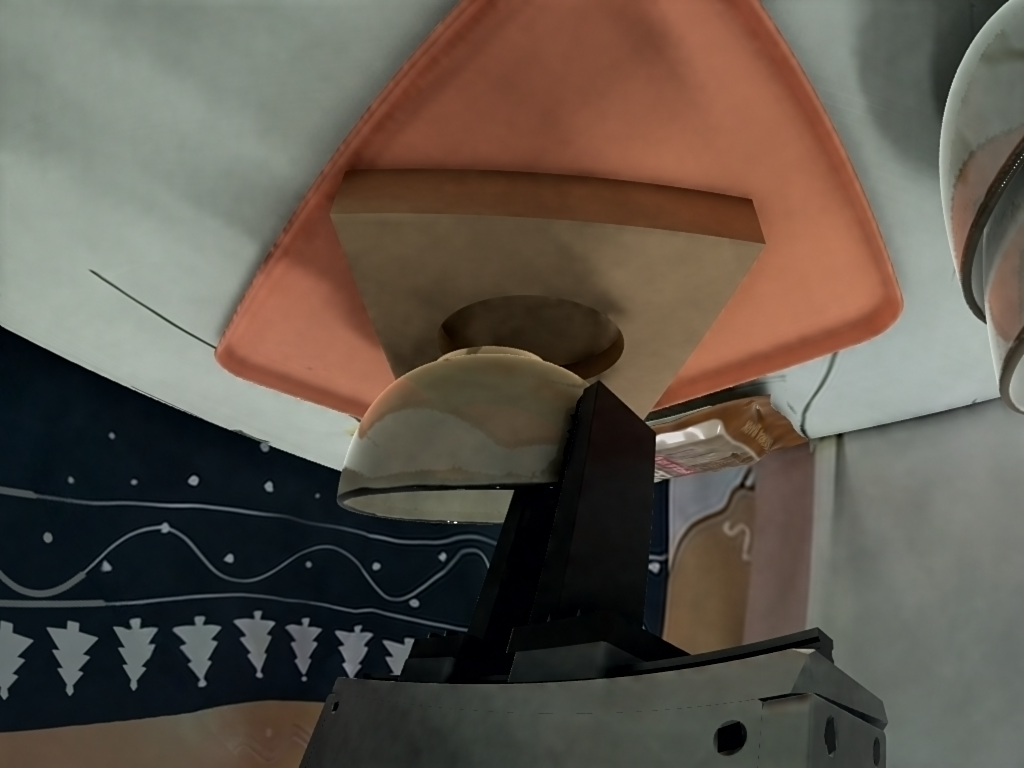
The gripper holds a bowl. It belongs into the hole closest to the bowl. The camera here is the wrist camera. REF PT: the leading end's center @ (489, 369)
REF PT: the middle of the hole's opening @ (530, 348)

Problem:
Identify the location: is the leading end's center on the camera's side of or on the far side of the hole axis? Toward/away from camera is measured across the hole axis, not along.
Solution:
far side
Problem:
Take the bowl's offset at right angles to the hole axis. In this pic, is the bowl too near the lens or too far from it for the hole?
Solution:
Too far
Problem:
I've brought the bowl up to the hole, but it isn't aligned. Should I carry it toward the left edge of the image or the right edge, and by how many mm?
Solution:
The right edge, 15.9 mm
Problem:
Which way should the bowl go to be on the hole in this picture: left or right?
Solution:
right
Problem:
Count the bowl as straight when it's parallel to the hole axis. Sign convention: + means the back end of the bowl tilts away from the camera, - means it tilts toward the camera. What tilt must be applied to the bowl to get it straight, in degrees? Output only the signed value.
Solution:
-4
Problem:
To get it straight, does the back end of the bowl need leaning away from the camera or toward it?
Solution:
Toward the camera
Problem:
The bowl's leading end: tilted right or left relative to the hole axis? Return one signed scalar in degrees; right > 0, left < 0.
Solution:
-4
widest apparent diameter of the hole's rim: 187 px
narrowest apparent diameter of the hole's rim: 91 px
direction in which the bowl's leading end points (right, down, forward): [-0.02, -0.94, 0.35]
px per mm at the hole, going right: 2.5
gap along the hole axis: 7.4 mm
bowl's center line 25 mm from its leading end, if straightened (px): (485, 426)
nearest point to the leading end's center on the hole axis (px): (529, 364)
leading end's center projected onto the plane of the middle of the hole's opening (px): (491, 353)
